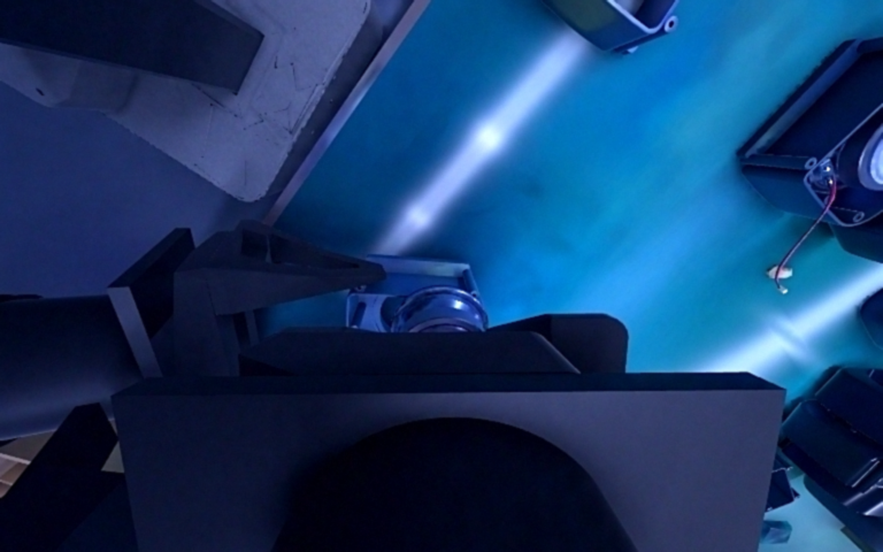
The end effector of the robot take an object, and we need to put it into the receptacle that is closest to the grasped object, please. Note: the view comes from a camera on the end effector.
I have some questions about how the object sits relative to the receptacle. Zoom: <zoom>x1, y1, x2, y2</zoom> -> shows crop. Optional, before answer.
<zoom>260, 130, 610, 480</zoom>
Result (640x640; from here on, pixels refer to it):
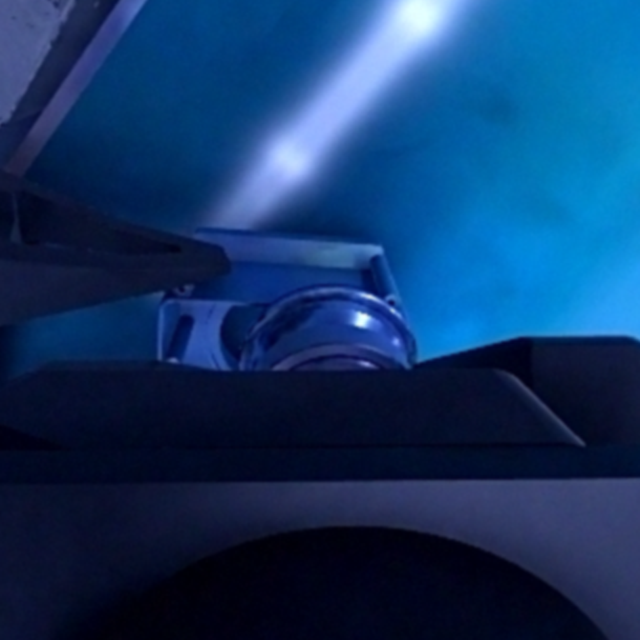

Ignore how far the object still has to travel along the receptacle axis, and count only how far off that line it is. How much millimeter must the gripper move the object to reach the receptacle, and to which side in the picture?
15 mm to the left

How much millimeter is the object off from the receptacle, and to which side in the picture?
15 mm to the right

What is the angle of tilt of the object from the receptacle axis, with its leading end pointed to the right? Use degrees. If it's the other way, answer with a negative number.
0

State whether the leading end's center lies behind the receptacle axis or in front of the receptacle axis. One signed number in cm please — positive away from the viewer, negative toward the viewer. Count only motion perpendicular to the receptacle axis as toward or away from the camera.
-1.6

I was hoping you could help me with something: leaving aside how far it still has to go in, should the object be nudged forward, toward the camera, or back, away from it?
back
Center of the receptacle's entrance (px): [281, 382]
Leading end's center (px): [328, 360]
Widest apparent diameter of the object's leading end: 174 px
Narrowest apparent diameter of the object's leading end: 143 px
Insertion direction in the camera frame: [-0.07, -0.44, 0.90]
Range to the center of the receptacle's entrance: 18.2 cm
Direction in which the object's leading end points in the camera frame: [-0.07, -0.44, 0.89]
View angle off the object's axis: 36°
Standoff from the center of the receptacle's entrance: 1.2 cm
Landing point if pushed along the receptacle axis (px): [325, 338]
